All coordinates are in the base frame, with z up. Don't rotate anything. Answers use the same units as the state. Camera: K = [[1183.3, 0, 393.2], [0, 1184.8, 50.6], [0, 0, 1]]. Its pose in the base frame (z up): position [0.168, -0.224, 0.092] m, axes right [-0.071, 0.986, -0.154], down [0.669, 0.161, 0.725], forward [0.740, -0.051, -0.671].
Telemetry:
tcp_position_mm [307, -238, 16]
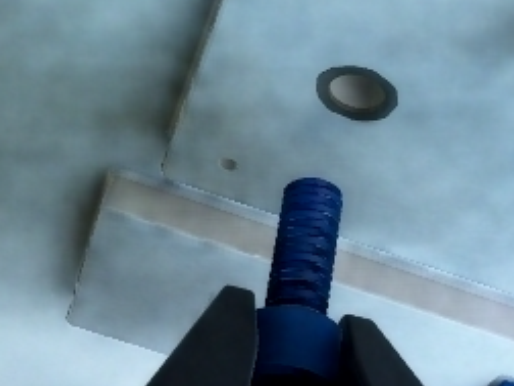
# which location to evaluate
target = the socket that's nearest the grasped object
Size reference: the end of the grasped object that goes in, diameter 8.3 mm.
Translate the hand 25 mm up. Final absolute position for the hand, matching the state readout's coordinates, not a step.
[307, -238, 41]
